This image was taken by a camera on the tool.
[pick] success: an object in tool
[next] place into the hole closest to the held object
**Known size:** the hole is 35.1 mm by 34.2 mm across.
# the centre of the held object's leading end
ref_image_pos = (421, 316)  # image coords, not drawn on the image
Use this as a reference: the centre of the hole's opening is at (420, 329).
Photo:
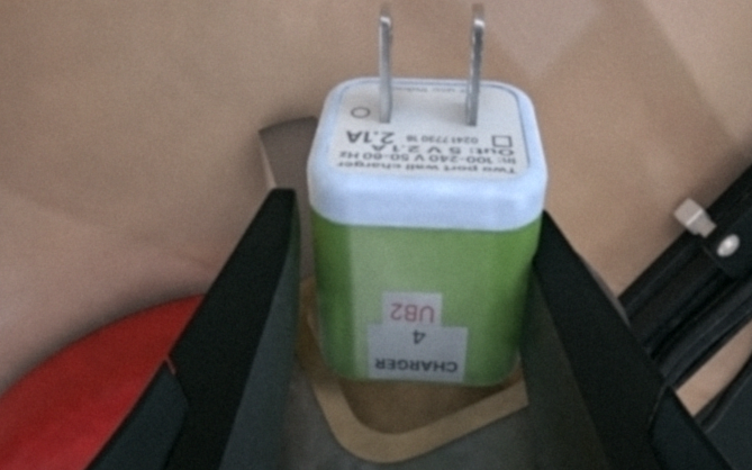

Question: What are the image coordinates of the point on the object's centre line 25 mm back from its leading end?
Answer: (425, 203)
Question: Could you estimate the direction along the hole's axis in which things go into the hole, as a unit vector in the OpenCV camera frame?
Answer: [0.00, 0.80, 0.60]
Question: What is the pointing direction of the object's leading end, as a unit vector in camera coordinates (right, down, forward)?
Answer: [-0.01, 0.84, 0.54]
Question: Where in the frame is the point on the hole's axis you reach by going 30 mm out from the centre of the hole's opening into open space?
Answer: (423, 202)
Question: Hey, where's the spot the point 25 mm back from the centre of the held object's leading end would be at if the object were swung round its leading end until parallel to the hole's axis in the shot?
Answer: (423, 209)
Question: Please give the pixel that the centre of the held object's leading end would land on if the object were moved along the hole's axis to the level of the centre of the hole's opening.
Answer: (421, 329)
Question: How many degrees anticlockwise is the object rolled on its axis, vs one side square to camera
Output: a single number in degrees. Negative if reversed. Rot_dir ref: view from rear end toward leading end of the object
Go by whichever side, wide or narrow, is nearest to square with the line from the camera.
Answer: 0
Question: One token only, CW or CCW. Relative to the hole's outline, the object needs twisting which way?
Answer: CCW
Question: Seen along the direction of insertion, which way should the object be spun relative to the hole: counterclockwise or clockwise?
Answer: It should be spun counterclockwise.
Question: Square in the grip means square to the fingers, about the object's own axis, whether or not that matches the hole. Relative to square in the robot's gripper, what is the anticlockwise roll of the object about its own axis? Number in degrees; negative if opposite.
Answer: -1
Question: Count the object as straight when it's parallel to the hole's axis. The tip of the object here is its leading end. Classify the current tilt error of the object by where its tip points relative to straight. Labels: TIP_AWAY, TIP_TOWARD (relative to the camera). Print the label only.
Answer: TIP_TOWARD
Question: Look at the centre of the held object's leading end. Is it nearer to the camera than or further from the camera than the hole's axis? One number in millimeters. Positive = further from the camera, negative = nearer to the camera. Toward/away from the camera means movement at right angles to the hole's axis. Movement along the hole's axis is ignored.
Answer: 0.0
